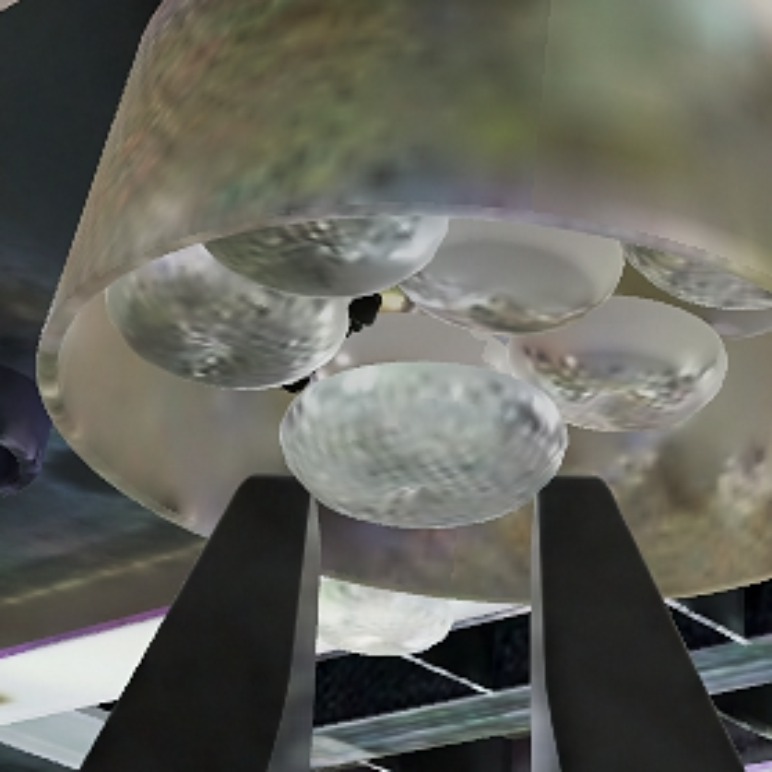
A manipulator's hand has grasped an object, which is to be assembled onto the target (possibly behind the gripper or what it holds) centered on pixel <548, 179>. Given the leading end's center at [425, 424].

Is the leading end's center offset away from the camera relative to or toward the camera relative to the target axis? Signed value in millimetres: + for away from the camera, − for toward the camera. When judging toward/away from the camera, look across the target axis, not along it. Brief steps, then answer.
Leading end at [425, 424], target at [548, 179]
Gap along the axis ≈ 13.8 mm
Pushed straight on, it lands at [452, 212]
Its miss has a component of 43.4 px away from the camera
Scale that way ≈ 9.17 px/mm
Offset = 43.4 / 9.17 = 4.7 mm
Answer: 4.7
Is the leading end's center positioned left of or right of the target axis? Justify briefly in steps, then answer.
Leading end at [425, 424], target at [548, 179]
Gap along the axis ≈ 13.8 mm
Pushed straight on, it lands at [452, 212]
Its miss has a component of 91.5 px left
Scale that way ≈ 17.05 px/mm
Offset = 91.5 / 17.05 = 5.4 mm
Answer: left
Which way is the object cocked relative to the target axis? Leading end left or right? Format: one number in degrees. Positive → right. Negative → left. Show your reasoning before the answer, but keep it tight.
Leading end at [425, 424]
10 mm back along its center line: [418, 601]
If it were straight, that would be at [402, 600]
The difference has a component of 16.1 px right
At about 19.28 px/mm, that's 16.1 / 19.28 = 0.8 mm
Its back end leans asin(0.8 / 10) = 5° that way, so its leading end points left
Answer: -5
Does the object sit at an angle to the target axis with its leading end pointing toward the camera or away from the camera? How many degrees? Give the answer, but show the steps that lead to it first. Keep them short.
Leading end at [425, 424]
10 mm back along its center line: [418, 601]
If it were straight, that would be at [402, 600]
The difference has a component of 0.3 px away from the camera
At about 6.93 px/mm, that's 0.3 / 6.93 = 0.0 mm
Its back end leans asin(0.0 / 10) = 0° that way
Answer: 0 degrees
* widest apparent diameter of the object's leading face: 286 px
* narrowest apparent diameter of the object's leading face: 124 px
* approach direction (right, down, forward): [0.07, -0.80, 0.60]
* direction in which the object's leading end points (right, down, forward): [-0.02, -0.81, 0.59]
